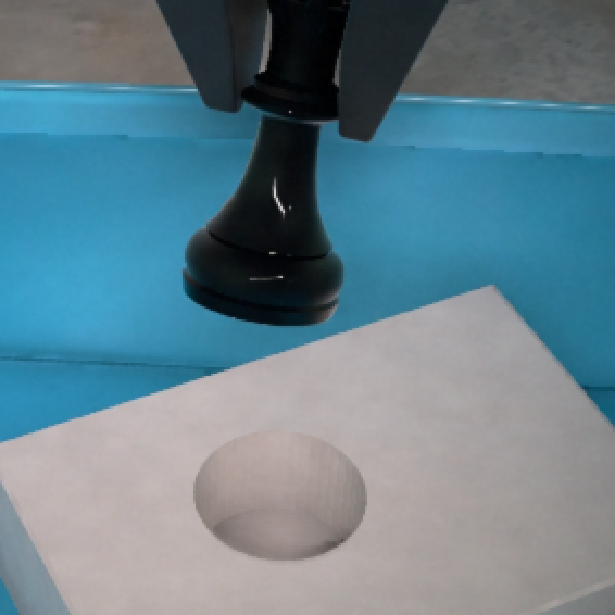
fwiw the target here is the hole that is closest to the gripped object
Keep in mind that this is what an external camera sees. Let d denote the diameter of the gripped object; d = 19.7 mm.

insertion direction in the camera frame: [-0.02, 0.71, 0.70]
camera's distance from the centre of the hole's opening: 26.6 cm

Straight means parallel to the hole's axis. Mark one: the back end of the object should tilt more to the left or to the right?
left
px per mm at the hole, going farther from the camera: 5.5
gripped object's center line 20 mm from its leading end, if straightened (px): (264,174)
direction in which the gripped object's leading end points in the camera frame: [-0.16, 0.93, 0.32]

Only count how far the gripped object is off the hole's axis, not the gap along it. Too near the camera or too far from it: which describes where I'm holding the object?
Too near the camera.

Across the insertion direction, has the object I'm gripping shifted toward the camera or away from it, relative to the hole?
It has shifted toward the camera.

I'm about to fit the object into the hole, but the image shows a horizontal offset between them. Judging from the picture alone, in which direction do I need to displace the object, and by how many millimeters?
Right, 4 mm.

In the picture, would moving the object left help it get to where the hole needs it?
No
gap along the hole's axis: 37 mm
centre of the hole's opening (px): (280,493)

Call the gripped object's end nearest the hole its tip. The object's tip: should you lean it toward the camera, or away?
away

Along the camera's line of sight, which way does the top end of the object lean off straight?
Away from the camera
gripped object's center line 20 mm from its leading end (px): (287,143)
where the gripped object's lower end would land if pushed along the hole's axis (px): (247,500)
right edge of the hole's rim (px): (367,499)
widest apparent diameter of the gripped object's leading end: 157 px
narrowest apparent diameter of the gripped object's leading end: 46 px
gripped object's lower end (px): (257,301)
